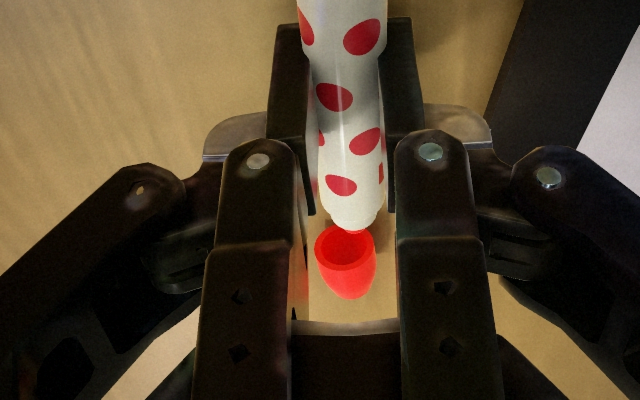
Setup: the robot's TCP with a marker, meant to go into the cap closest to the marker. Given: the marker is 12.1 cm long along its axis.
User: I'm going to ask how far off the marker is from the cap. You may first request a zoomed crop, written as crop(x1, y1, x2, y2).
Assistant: crop(230, 80, 470, 320)
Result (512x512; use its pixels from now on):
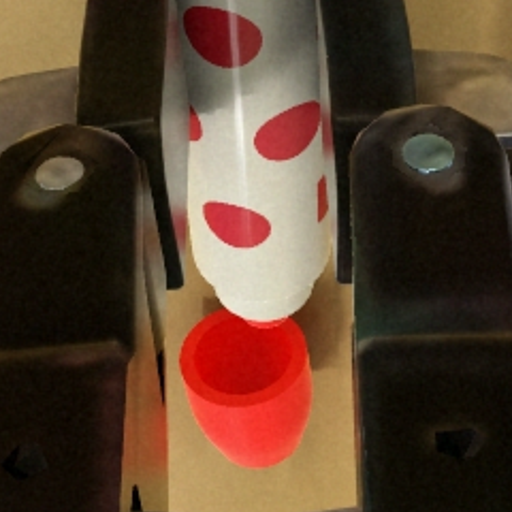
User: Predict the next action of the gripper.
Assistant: Swing the marker's tail end 4° to the left and 7° away from the viewer, pivoting on its leading end. Shift the marker 4.1 mm to the left and 2.0 mm away from the viewer. Then guide it straight in.
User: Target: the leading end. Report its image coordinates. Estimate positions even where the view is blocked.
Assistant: x=265, y=311
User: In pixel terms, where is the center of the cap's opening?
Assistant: x=242, y=354
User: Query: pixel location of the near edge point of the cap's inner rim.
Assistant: x=250, y=394
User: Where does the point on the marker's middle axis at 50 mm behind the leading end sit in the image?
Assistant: x=251, y=52
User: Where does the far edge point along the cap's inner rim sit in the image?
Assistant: x=235, y=316
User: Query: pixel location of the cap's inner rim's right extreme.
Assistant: x=291, y=344
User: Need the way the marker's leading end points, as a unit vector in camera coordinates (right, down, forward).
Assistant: [0.07, 0.56, 0.82]
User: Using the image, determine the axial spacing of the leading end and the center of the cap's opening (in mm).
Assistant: 10.5 mm
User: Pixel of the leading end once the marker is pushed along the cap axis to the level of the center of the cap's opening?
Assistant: x=274, y=360
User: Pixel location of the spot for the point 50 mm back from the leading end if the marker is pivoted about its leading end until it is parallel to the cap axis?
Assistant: x=208, y=16
